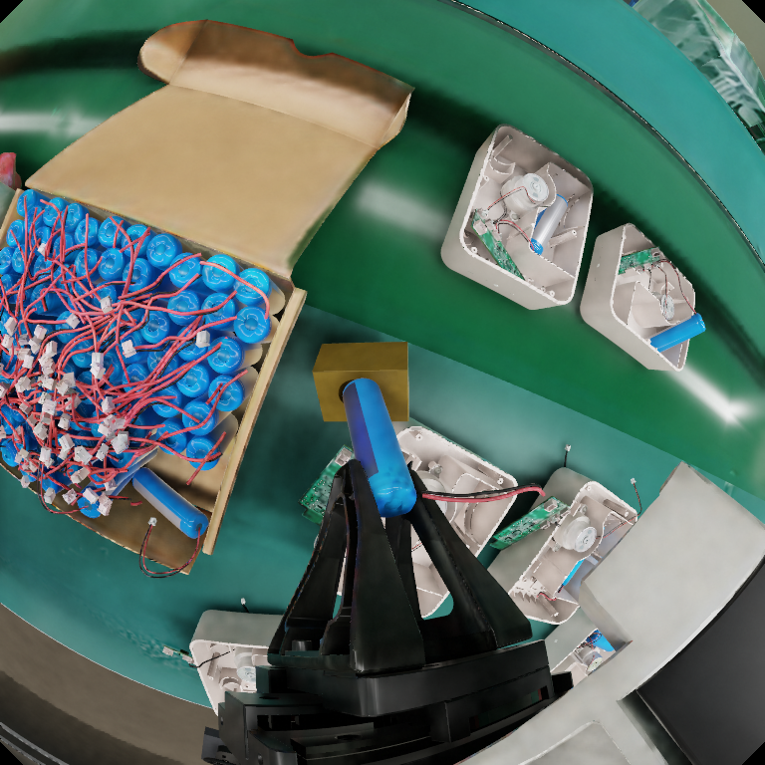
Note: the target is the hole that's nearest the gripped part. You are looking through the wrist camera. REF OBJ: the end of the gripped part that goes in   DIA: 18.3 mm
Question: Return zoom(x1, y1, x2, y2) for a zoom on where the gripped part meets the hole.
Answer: zoom(290, 350, 450, 510)
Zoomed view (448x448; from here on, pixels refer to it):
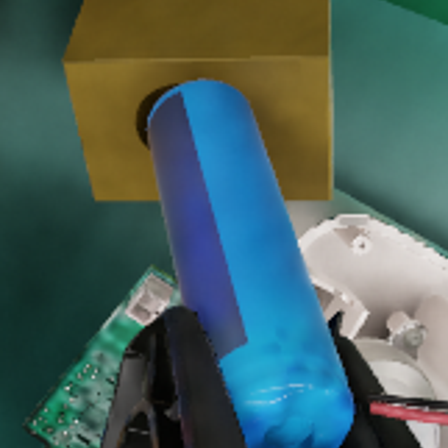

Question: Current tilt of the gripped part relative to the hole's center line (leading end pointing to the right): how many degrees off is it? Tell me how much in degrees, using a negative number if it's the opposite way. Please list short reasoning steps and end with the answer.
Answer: Leading end at (199, 121)
50 mm back along its center line: (261, 342)
If it were straight, that would be at (160, 358)
The difference has a component of 96.0 px to the right
At about 7.43 px/mm, that's 96.0 / 7.43 = 12.9 mm
Its back end leans asin(12.9 / 50) = 15° that way, so its leading end points to the left
So: -15

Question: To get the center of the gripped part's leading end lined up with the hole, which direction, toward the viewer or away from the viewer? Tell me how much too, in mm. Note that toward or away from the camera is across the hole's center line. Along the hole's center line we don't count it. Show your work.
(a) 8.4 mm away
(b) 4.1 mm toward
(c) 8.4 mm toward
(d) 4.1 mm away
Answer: Leading end at (199, 121), hole at (188, 126)
Gap along the axis ≈ 2.9 mm
Pushed straight in, it lands at (201, 110)
Its miss has a component of 17.9 px toward the viewer
Scale that way ≈ 4.36 px/mm
Offset = 17.9 / 4.36 = 4.1 mm
So: d

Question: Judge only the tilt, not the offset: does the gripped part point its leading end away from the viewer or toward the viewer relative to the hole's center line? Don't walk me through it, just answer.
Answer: Away

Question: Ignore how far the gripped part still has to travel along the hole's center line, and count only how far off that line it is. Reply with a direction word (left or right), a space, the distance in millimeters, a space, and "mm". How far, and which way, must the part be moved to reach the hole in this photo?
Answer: left 1.6 mm

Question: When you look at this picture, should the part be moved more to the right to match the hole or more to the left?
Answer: left
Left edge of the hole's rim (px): (135, 117)
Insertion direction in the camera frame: [0.06, -0.62, 0.78]
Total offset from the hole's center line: 4.4 mm
